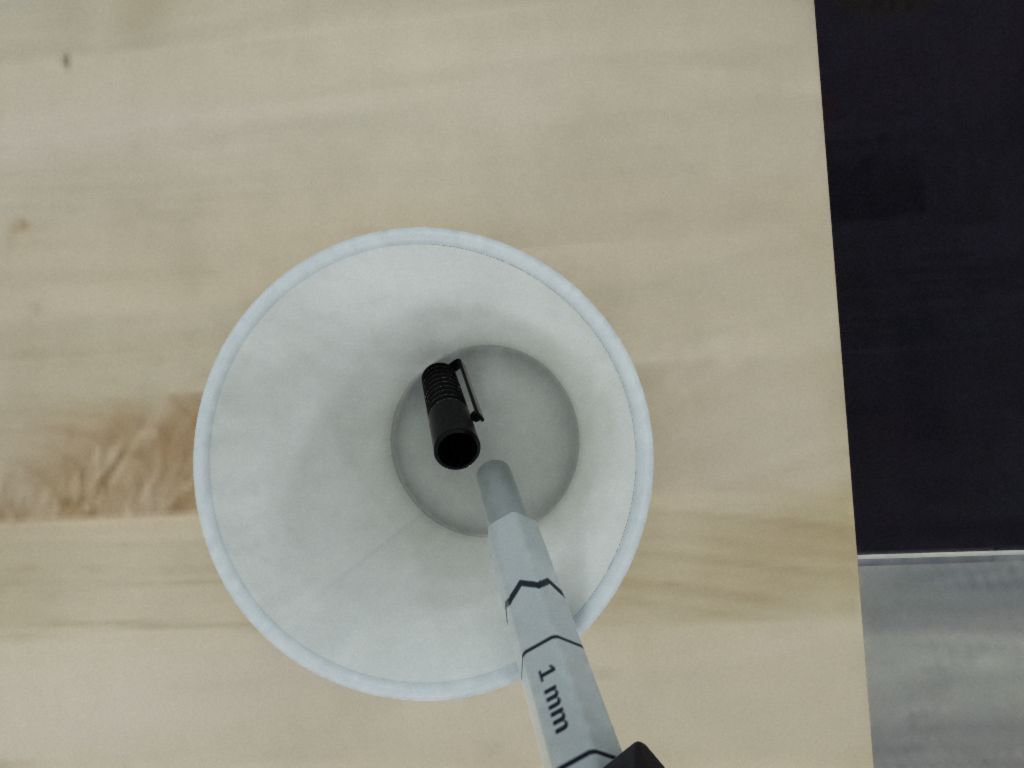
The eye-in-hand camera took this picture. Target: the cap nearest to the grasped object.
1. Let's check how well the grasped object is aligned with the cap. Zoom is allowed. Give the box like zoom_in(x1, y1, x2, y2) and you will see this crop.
zoom_in(400, 400, 580, 580)
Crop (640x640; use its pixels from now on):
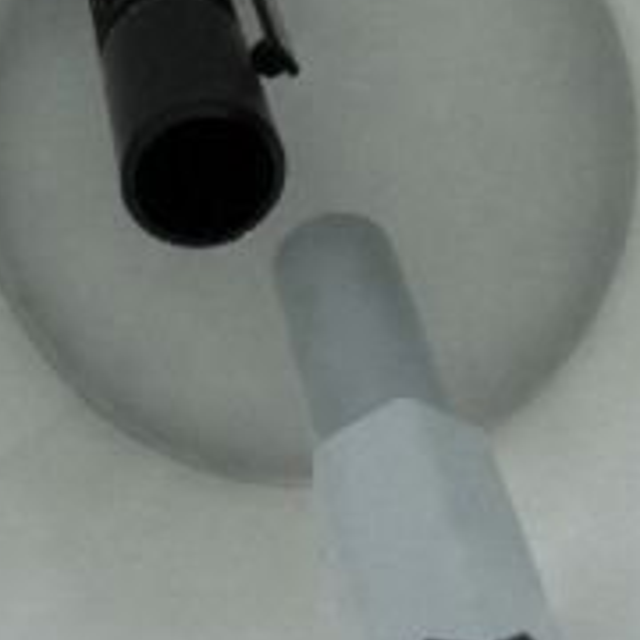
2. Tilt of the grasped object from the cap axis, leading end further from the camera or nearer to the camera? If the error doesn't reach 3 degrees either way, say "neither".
Further
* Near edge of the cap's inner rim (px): (186, 118)
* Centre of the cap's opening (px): (204, 178)
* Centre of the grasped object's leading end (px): (334, 270)
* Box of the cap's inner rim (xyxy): [134, 115, 274, 239]
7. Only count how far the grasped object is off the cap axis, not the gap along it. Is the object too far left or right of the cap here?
right
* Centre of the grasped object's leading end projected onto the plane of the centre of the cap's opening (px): (303, 173)
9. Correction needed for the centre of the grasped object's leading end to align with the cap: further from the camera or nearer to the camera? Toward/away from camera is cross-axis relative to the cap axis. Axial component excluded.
Nearer
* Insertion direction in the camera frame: [-0.20, -0.42, 0.89]
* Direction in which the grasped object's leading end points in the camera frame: [-0.17, -0.35, 0.92]
